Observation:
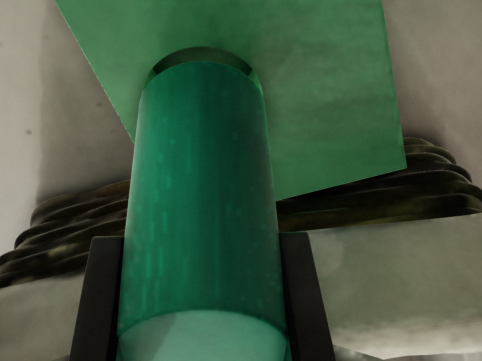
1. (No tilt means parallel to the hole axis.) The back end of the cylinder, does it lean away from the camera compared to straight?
Yes
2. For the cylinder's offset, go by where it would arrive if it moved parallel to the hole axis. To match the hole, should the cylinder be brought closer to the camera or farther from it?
Farther
